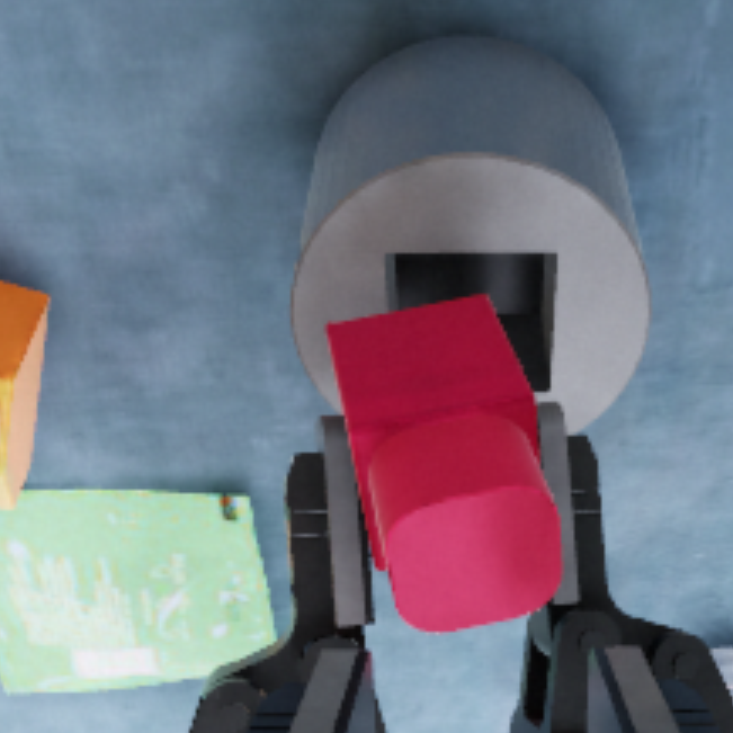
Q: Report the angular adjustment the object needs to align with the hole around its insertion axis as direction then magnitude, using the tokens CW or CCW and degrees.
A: CW 4.5

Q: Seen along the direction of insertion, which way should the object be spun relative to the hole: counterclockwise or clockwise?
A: It should be spun clockwise.

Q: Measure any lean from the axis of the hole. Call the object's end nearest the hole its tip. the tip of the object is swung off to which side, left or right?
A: left

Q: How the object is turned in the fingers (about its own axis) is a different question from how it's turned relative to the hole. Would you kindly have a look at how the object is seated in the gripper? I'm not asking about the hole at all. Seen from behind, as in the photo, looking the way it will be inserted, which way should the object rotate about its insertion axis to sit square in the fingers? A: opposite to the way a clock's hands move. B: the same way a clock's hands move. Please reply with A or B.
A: B

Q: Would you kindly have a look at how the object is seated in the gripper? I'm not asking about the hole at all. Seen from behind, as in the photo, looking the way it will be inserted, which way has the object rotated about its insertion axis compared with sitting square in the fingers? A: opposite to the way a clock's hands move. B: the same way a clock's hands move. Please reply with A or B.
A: A

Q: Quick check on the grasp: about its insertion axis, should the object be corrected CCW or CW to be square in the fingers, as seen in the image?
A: CW

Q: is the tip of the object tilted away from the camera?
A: yes

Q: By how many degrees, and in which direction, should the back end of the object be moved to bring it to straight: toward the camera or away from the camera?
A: 5.8°, away from the camera

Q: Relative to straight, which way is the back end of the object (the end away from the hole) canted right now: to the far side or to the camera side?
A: Camera side

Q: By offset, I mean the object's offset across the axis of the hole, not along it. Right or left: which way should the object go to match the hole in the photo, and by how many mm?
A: Right, 11.0 mm
